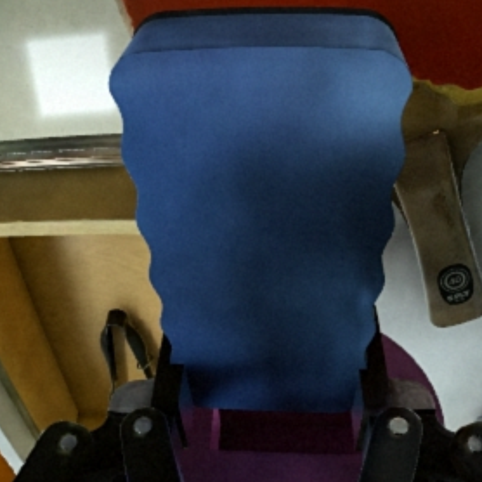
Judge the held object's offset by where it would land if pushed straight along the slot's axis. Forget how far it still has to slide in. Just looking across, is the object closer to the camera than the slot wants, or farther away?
farther away
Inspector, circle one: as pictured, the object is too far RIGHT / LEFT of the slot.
Left
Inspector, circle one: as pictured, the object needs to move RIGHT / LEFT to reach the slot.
Right
